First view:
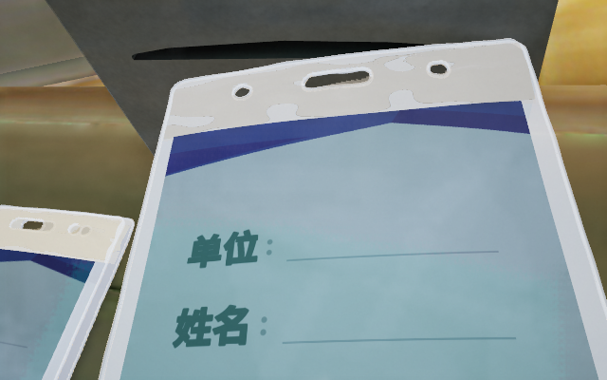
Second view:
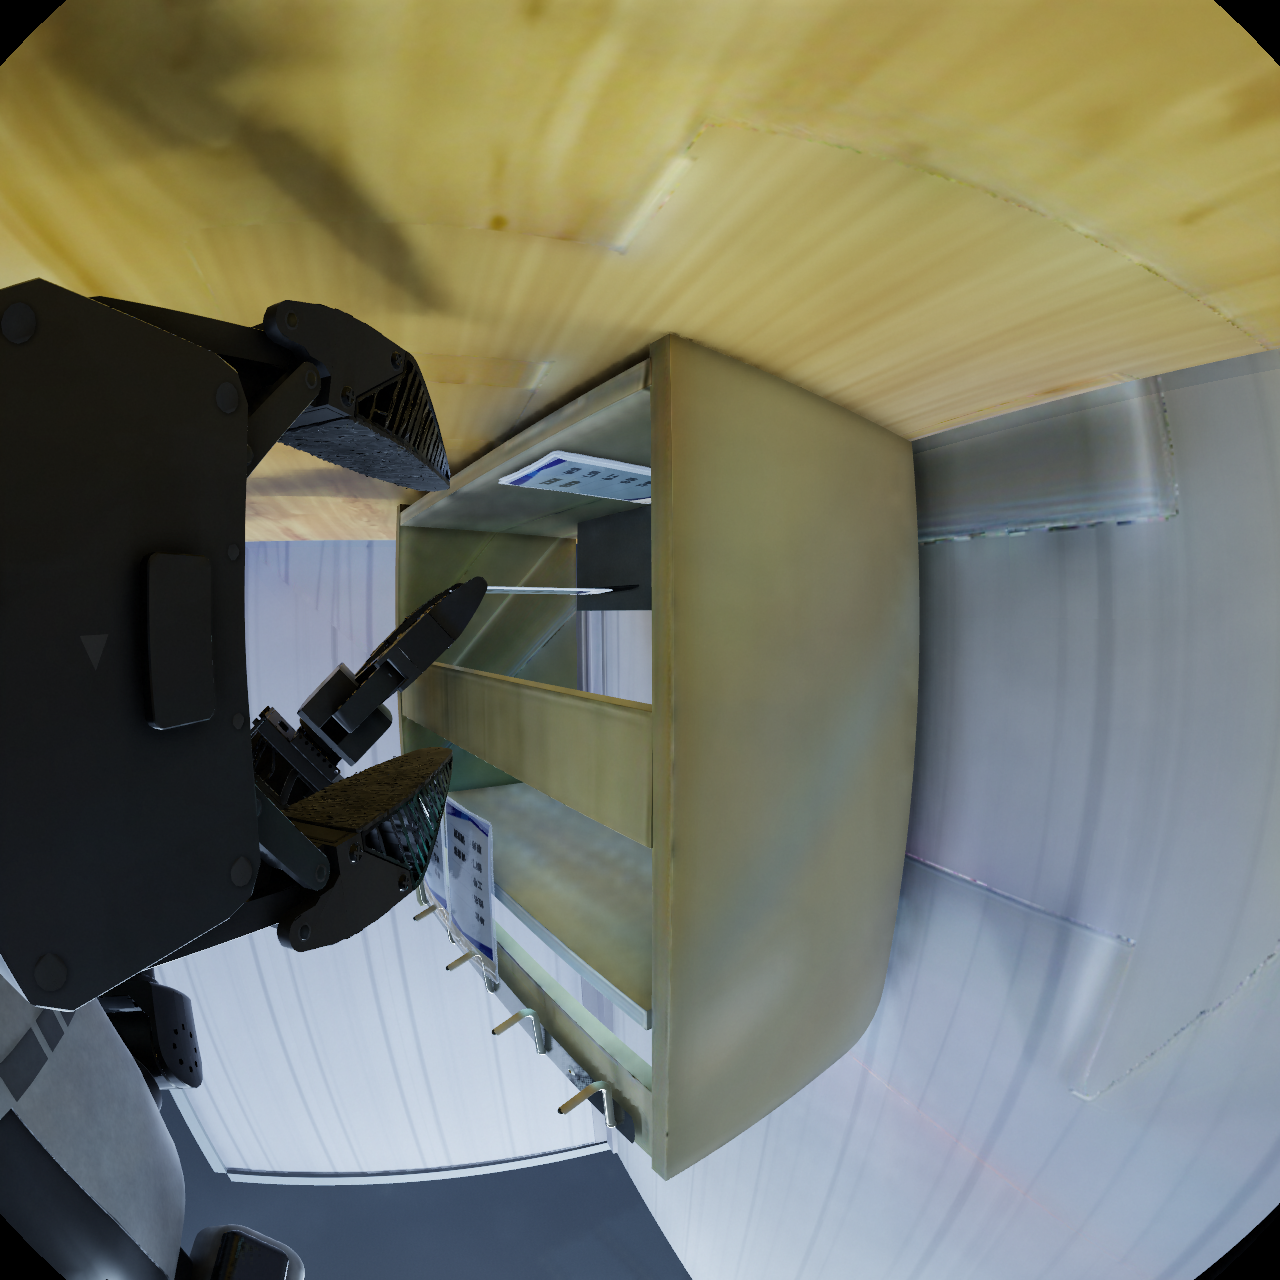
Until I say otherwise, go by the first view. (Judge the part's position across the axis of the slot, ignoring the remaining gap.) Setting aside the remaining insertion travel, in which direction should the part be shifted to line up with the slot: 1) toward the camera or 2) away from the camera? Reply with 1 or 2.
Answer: 2
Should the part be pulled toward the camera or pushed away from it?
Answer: pushed
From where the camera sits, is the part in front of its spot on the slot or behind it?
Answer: in front
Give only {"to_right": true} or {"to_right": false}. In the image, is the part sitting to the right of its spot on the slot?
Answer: {"to_right": true}
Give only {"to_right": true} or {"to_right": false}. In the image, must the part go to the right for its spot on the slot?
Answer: {"to_right": false}
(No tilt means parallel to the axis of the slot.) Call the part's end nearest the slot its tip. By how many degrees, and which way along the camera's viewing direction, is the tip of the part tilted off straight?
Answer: 3° away from the camera
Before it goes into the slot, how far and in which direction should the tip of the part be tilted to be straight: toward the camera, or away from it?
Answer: 3° toward the camera
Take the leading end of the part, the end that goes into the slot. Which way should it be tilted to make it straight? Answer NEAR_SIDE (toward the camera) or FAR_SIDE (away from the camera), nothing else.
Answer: NEAR_SIDE
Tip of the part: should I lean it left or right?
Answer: Right.
